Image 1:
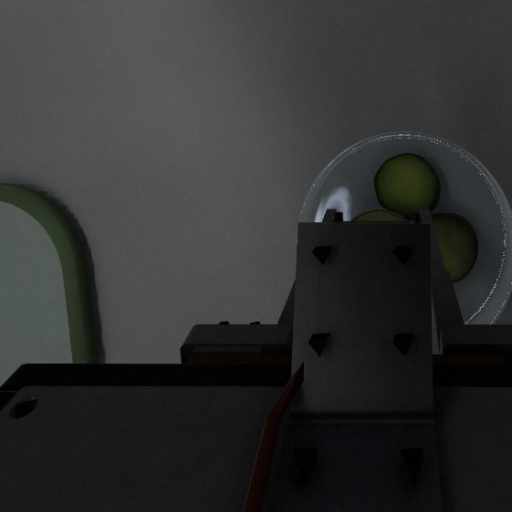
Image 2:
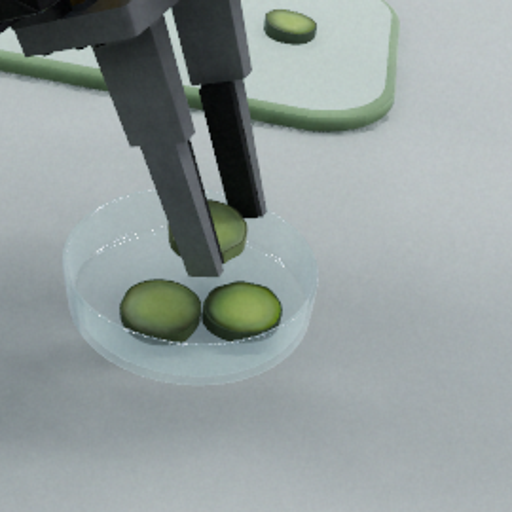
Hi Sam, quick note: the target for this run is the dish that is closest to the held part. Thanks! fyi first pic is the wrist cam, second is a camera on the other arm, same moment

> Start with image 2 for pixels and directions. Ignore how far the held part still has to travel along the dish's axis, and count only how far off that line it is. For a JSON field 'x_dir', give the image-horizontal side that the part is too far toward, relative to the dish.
right
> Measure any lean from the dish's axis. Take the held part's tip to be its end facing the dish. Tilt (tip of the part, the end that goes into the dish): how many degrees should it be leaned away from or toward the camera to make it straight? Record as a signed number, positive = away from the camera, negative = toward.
-4°
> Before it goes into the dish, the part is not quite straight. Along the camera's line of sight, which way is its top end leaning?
Toward the camera
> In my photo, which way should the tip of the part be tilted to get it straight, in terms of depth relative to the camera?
Toward the camera
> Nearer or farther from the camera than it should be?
farther
